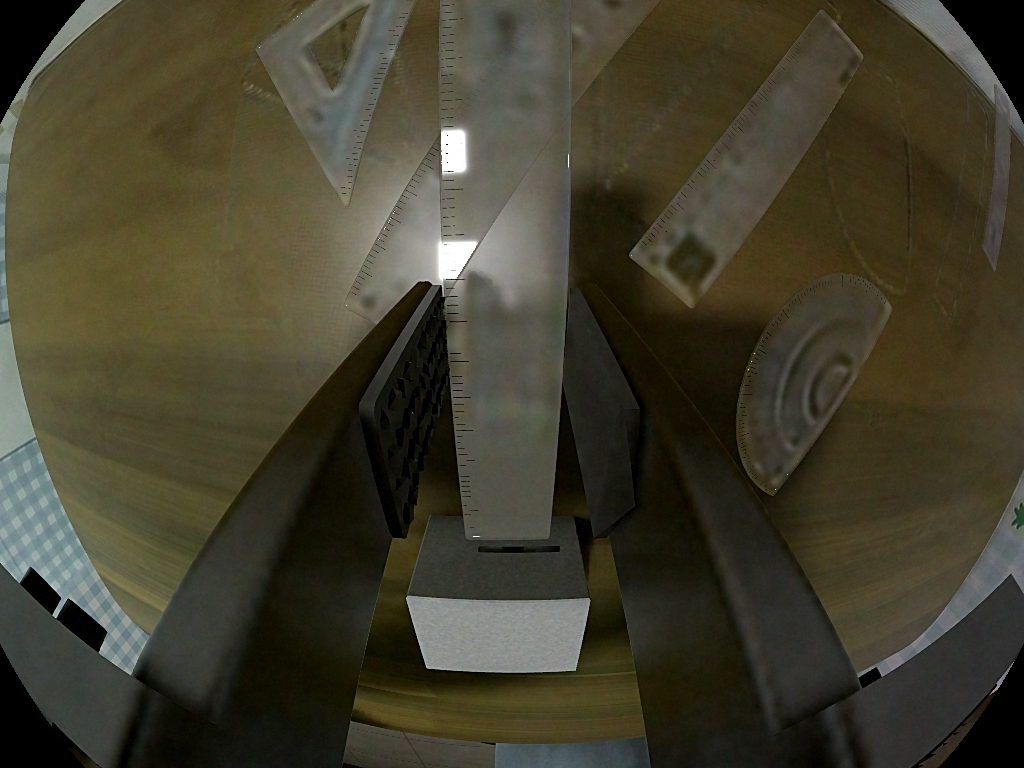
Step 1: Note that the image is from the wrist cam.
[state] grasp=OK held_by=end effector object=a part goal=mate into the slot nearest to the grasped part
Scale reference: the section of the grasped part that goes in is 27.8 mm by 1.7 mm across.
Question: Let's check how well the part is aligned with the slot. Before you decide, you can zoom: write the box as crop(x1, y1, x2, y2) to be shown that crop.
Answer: crop(250, 210, 760, 720)
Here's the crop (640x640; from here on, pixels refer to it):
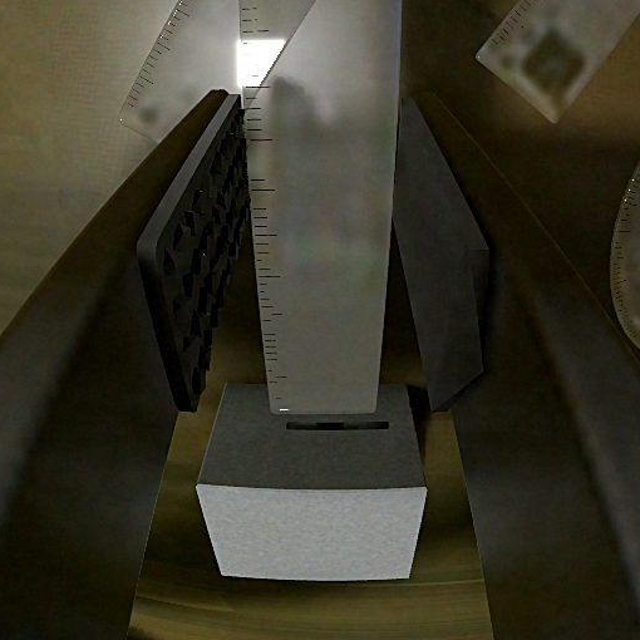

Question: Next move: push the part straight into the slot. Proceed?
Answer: No. Swing the part's back end 9° away from the camera, pivoting on its leading end. Move the part 4 mm right and 6 mm away from the camera. Then slide it straight in.
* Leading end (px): (322, 413)
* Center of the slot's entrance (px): (337, 426)
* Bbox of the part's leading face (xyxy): [272, 410, 372, 415]
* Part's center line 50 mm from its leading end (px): (321, 254)
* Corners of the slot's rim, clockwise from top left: (286, 421), (388, 421), (389, 429), (285, 429)
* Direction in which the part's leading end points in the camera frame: [0.00, 0.89, 0.46]
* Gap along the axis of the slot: 10 mm
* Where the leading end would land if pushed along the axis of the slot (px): (323, 439)
